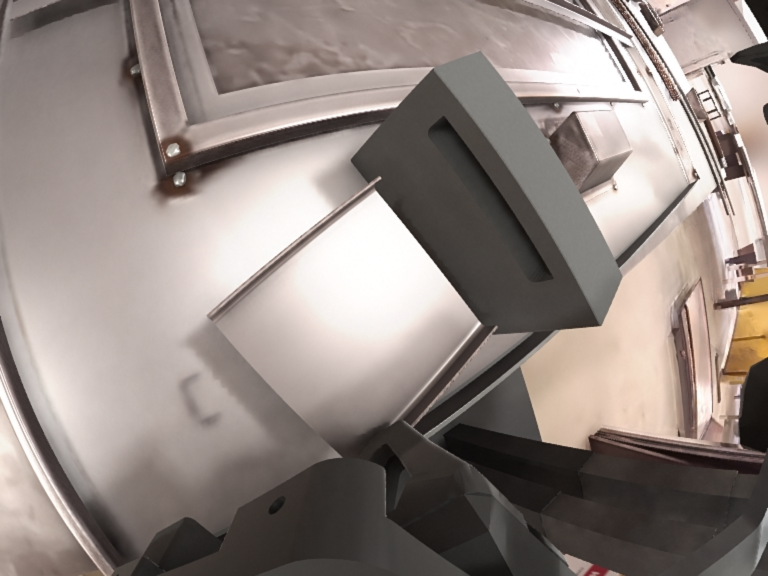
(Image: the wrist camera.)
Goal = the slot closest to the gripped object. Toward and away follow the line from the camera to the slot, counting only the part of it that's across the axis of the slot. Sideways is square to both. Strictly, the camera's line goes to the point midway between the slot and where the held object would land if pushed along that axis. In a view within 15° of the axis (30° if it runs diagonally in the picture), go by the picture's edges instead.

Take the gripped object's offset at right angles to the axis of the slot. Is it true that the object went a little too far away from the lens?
Yes
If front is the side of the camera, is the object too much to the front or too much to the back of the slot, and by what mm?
Too much to the back, 16.0 mm.
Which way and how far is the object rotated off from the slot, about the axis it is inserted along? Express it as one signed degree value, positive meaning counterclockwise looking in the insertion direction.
+2°
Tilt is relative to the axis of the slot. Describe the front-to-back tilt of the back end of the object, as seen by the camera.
Leaning away from the camera
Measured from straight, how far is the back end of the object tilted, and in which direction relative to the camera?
4°, away from the camera
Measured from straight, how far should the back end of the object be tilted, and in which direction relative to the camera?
4°, toward the camera
